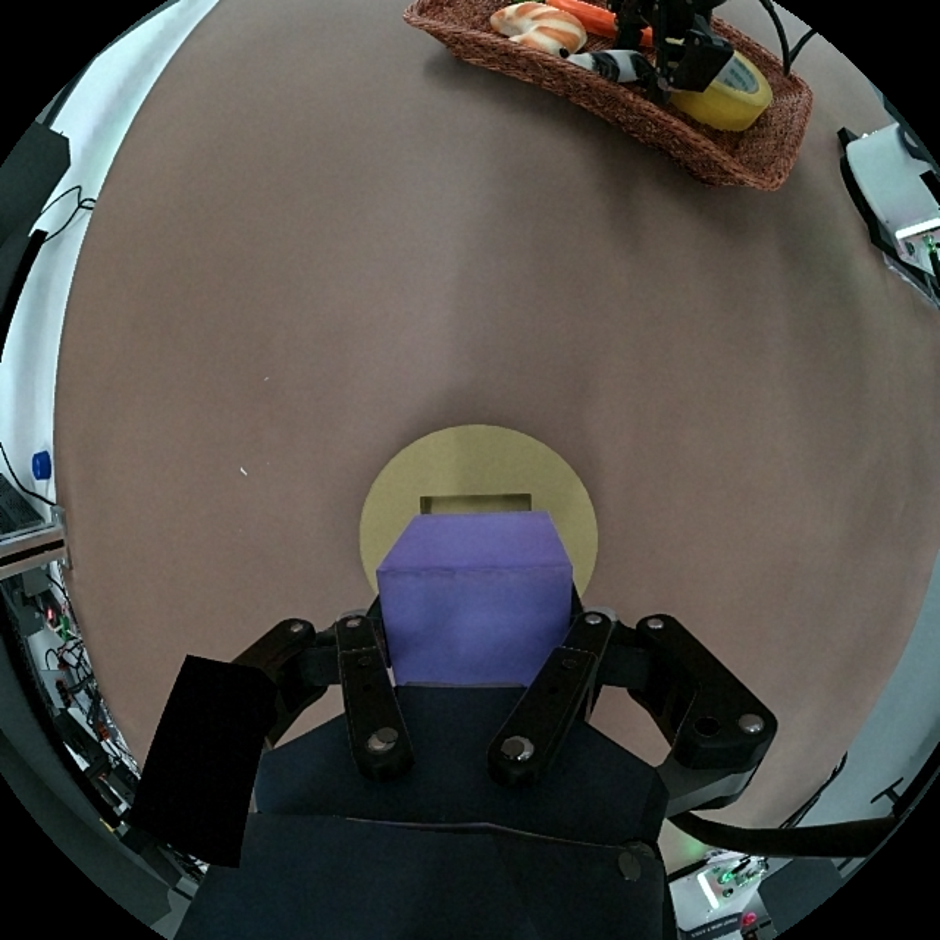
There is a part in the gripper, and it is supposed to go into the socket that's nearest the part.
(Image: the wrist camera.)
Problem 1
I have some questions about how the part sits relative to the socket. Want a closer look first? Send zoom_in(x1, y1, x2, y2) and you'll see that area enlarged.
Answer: zoom_in(350, 400, 610, 660)
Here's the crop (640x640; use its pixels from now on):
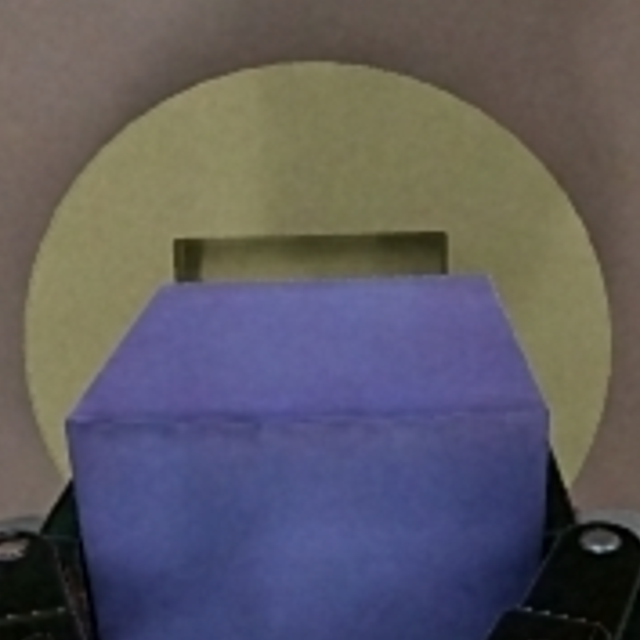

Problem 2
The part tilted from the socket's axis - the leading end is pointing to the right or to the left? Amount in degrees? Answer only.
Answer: 0.0 deg

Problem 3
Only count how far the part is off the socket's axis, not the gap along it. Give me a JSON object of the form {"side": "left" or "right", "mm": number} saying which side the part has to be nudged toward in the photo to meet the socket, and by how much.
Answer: {"side": "left", "mm": 5.0}

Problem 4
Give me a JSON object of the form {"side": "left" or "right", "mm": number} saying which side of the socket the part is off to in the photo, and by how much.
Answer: {"side": "right", "mm": 5.0}

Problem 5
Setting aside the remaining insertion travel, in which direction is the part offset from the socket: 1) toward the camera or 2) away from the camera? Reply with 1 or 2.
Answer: 1

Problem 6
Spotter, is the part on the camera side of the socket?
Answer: Yes

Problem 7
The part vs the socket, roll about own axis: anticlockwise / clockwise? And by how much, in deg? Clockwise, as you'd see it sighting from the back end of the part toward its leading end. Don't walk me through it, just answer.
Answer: 0.5 deg anticlockwise

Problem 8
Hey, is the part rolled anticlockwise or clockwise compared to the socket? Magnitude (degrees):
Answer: 0.5 deg anticlockwise

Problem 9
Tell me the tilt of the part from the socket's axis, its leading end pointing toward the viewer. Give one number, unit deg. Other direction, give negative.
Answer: +3.4

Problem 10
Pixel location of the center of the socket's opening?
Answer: (313,368)

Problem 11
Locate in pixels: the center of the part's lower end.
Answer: (329,431)

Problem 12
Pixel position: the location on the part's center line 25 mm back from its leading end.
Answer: (324,494)

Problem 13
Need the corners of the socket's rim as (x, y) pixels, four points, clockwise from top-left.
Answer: (172,238), (447,231), (446,487), (190,490)

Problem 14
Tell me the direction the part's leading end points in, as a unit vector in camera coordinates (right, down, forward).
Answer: [0.07, -0.17, 0.98]

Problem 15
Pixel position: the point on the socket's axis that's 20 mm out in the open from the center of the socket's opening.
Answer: (309,397)

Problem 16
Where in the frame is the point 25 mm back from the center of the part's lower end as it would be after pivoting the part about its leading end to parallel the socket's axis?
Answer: (325,487)

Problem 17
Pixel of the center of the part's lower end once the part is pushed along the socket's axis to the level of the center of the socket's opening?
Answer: (335,351)
